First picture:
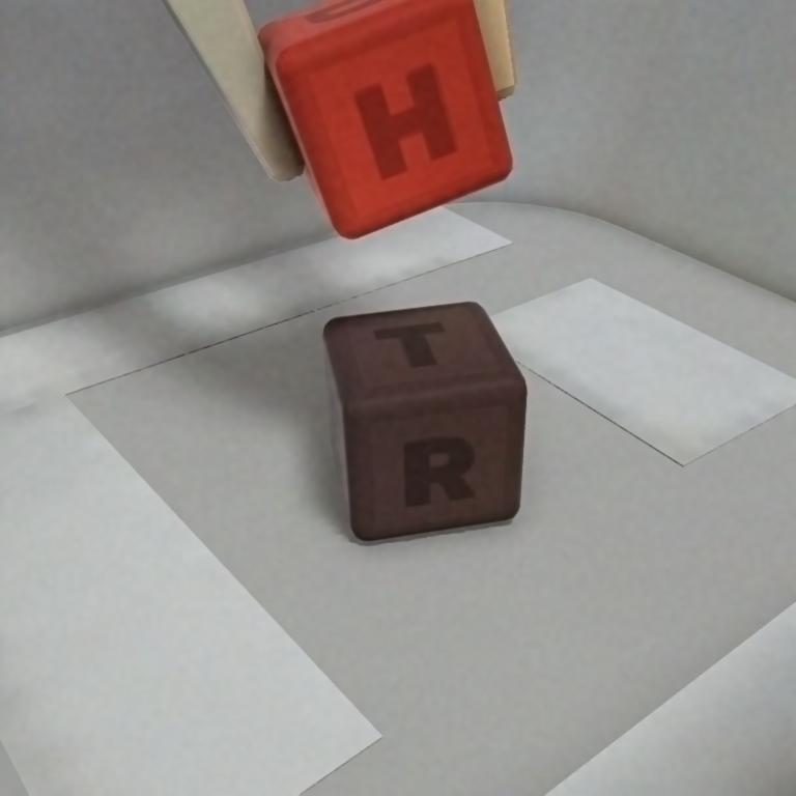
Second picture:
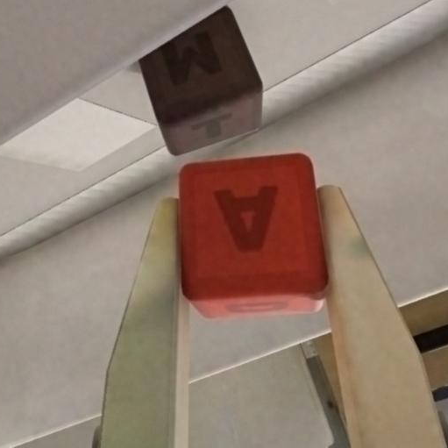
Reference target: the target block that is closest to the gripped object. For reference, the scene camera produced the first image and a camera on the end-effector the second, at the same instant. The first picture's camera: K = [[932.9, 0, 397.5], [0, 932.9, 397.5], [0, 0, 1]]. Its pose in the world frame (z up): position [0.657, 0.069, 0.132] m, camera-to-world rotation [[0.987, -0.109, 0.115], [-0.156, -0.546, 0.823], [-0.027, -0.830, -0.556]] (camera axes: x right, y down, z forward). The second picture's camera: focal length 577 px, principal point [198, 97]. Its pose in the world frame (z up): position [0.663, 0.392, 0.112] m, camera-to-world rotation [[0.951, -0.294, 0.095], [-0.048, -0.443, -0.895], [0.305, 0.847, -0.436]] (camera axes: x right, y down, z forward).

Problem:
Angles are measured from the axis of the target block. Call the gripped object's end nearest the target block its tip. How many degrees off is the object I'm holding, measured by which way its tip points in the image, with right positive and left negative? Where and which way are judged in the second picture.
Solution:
15°

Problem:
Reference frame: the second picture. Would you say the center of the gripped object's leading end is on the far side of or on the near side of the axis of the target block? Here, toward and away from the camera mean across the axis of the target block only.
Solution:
near side

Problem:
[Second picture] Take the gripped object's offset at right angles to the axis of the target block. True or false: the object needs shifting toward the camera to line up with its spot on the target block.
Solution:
False

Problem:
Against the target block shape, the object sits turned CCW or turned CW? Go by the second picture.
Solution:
CCW

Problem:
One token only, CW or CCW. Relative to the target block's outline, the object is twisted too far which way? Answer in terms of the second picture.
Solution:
CCW

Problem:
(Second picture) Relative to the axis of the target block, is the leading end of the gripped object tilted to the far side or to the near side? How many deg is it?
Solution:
5° to the far side

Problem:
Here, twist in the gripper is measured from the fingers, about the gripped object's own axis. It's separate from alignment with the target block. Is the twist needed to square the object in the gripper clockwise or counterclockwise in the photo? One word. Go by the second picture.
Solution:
clockwise

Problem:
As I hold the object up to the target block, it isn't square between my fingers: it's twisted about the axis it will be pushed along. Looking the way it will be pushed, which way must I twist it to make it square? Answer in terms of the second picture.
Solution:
Clockwise
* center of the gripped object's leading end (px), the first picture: [409, 187]
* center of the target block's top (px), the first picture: [419, 344]
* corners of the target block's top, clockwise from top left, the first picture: [324, 314], [479, 296], [526, 378], [348, 401]
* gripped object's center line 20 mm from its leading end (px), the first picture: [377, 86]
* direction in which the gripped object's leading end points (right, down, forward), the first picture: [0.30, 0.80, 0.53]
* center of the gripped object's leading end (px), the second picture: [247, 177]
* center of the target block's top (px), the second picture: [215, 127]
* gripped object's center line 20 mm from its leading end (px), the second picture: [253, 249]
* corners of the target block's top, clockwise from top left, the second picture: [160, 123], [263, 89], [261, 130], [173, 159]
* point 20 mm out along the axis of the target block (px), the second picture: [236, 183]
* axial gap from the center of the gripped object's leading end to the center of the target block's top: 25 mm
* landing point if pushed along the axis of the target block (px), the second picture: [219, 102]
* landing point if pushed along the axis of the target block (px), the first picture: [412, 301]
